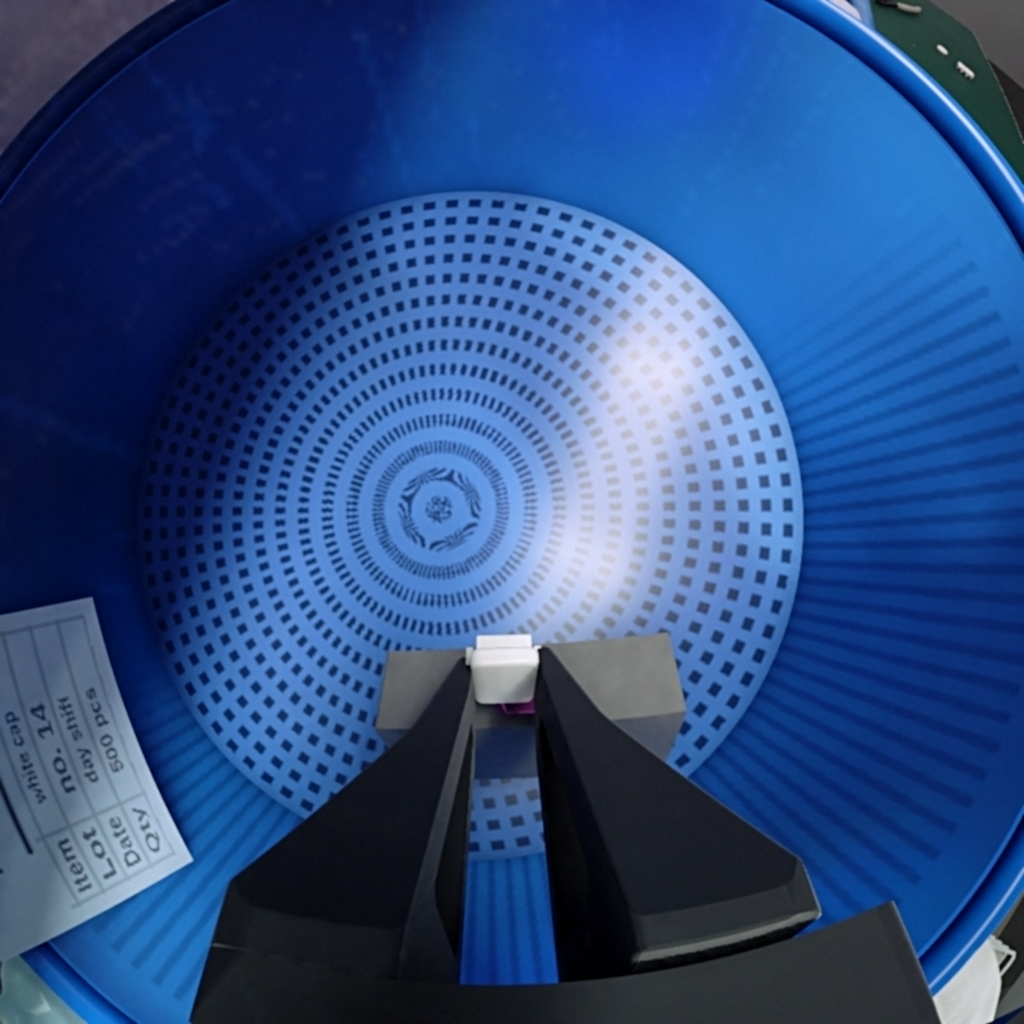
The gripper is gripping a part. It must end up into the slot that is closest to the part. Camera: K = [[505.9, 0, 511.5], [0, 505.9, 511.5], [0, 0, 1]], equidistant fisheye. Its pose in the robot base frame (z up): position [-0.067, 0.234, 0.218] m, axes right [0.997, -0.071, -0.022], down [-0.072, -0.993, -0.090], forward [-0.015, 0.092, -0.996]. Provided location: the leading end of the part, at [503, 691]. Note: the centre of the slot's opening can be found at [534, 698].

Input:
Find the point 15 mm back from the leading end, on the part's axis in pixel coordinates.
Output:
[504, 666]
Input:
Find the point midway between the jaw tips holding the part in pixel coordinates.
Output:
[504, 672]
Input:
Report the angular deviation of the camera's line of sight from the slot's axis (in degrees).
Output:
28
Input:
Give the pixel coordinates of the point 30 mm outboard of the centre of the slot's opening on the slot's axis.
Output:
[523, 628]
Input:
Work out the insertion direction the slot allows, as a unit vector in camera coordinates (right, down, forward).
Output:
[0.10, 0.75, 0.65]
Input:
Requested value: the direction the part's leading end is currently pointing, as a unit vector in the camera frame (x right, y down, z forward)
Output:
[-0.02, 0.66, 0.75]
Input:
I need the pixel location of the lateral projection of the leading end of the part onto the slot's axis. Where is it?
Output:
[532, 688]
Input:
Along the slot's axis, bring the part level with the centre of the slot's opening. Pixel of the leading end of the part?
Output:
[506, 700]
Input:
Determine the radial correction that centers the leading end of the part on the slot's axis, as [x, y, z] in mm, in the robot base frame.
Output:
[6.9, 0.2, 0.2]
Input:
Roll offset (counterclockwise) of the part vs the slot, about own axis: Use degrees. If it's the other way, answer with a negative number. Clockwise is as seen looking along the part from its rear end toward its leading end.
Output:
+2
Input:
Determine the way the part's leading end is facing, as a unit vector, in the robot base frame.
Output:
[-0.08, -0.59, -0.81]
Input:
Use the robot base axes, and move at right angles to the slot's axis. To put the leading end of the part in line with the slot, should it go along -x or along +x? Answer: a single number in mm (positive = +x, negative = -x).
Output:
+6.9
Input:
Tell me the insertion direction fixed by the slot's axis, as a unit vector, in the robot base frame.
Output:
[0.04, -0.70, -0.72]
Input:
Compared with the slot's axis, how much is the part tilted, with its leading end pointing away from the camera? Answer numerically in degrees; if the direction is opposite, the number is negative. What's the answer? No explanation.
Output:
+9
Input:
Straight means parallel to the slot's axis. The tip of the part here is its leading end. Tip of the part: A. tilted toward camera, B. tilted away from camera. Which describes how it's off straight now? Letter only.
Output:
B
